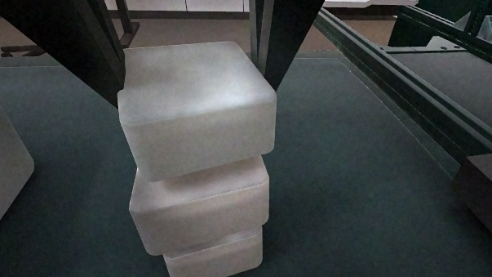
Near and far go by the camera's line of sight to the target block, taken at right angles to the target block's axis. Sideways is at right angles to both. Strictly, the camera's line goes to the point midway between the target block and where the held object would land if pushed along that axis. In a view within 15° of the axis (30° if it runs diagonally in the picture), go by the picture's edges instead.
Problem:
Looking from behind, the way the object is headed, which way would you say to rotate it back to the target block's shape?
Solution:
Clockwise.

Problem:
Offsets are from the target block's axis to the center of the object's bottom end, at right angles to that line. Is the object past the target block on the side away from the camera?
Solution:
Yes

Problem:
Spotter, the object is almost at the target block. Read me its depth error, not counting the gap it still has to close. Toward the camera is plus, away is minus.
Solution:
-5 mm

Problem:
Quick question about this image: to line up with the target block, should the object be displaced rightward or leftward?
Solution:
It should be displaced leftward.

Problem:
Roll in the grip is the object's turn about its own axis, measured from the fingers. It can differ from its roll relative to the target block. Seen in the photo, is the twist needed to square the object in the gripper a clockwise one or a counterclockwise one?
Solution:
It's a clockwise twist.

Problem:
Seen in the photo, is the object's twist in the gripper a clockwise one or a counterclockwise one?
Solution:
It's a counterclockwise twist.

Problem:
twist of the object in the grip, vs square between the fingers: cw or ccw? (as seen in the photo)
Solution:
ccw

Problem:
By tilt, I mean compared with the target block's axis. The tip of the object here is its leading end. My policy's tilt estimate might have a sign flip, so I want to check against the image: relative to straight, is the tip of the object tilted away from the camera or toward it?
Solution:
The tip is tilted away from the camera.
